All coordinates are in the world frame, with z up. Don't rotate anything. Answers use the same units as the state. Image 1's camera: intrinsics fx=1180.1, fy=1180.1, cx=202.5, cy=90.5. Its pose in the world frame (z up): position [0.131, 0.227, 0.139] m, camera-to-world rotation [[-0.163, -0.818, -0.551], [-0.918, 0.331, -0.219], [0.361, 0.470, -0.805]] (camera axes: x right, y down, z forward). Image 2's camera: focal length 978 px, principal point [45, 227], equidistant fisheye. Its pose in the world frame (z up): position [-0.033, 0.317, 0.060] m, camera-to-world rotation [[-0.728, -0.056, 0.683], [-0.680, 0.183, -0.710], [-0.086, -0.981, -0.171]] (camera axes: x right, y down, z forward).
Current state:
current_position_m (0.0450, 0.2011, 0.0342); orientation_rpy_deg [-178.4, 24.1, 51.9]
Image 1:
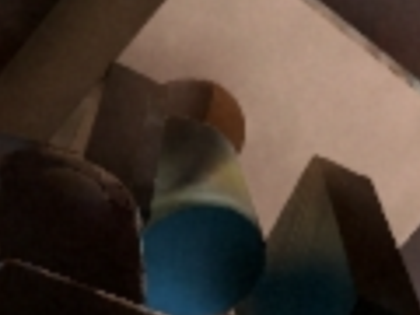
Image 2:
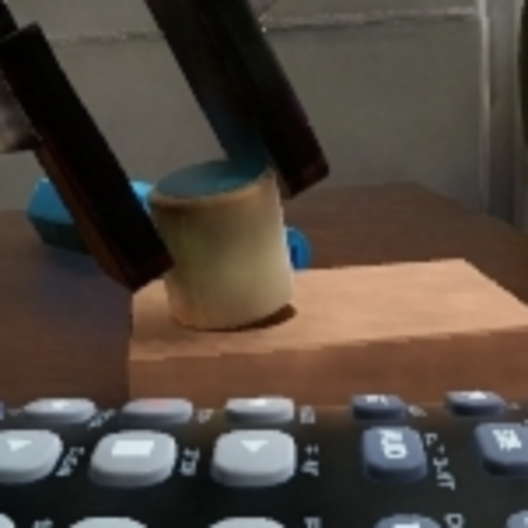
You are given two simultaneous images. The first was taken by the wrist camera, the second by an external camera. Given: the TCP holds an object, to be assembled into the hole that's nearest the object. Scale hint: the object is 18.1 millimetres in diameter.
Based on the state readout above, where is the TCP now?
(0.0450, 0.2011, 0.0342)
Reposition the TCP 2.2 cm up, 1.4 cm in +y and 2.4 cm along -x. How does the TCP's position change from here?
(-0.0240, 0.0140, 0.0220)
